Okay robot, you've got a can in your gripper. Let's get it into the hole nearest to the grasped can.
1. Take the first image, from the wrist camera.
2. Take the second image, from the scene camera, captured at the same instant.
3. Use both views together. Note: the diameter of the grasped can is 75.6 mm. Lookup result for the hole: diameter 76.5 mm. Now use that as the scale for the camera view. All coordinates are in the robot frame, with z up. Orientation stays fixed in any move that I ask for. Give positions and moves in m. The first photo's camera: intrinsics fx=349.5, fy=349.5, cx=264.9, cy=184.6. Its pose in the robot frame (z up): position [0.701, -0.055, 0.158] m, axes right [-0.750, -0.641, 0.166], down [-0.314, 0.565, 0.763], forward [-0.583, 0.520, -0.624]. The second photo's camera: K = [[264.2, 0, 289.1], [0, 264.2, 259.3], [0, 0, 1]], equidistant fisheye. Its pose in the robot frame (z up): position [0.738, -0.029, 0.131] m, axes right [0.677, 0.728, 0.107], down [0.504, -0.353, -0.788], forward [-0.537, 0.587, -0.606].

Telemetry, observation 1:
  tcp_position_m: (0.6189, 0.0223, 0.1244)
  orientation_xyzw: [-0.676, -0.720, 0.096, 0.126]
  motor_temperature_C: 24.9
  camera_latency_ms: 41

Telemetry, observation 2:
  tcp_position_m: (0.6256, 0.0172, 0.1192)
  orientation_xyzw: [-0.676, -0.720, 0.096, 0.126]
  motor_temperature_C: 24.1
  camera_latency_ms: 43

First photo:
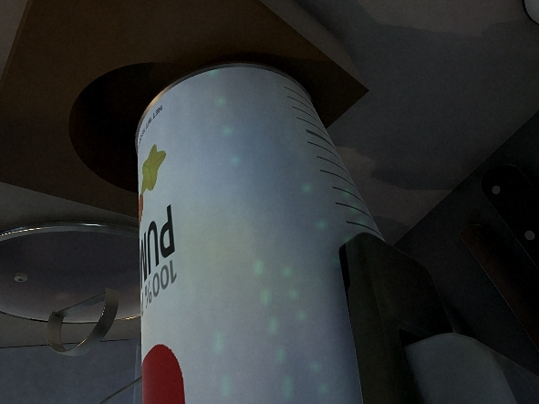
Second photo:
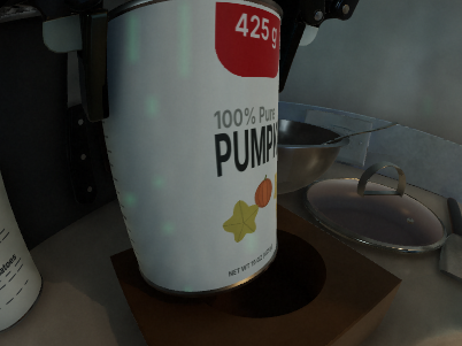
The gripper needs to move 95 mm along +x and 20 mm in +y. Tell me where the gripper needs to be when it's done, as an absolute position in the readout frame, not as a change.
(0.7206, 0.0372, 0.1192)
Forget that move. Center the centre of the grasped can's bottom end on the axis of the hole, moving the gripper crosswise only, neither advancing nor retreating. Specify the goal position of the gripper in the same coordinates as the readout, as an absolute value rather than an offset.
(0.6440, 0.0368, 0.1192)
